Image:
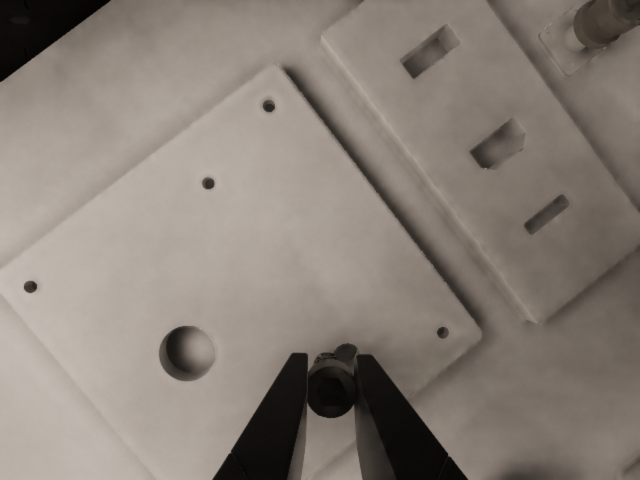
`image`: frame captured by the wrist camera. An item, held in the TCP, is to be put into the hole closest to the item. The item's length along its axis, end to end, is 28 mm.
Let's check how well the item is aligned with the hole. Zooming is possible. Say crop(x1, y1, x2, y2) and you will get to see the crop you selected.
crop(260, 280, 400, 420)
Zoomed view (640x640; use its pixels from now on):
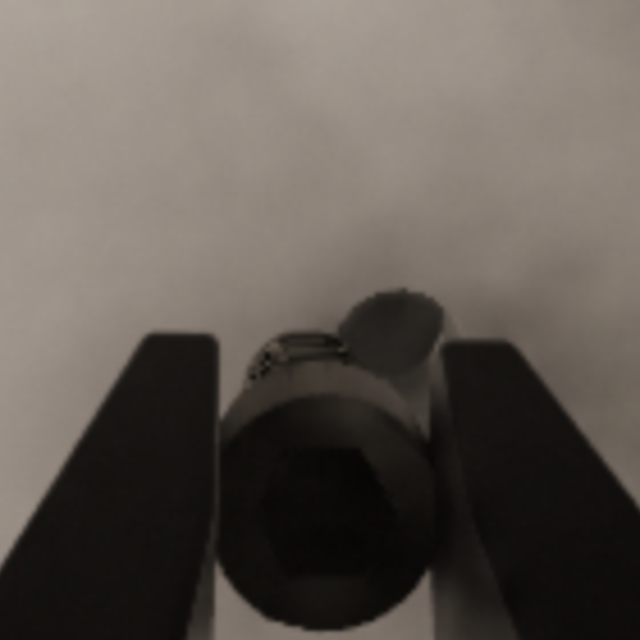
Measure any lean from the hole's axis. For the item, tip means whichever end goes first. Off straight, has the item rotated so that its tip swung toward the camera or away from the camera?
Away from the camera
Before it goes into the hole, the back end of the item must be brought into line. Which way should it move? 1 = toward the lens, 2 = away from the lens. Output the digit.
2
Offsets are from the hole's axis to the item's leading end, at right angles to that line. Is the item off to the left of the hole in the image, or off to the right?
It's off to the left.
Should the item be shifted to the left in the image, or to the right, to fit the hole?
It should be shifted to the right.
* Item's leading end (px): (303,388)
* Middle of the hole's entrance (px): (398,354)
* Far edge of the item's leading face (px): (322,446)
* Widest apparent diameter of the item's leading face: 123 px
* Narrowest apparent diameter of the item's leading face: 119 px
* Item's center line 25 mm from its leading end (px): (322,495)
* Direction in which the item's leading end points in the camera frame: [-0.03, 0.05, 1.00]
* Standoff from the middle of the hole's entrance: 3 mm
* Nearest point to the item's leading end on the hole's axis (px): (404,367)
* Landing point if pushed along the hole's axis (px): (299,374)
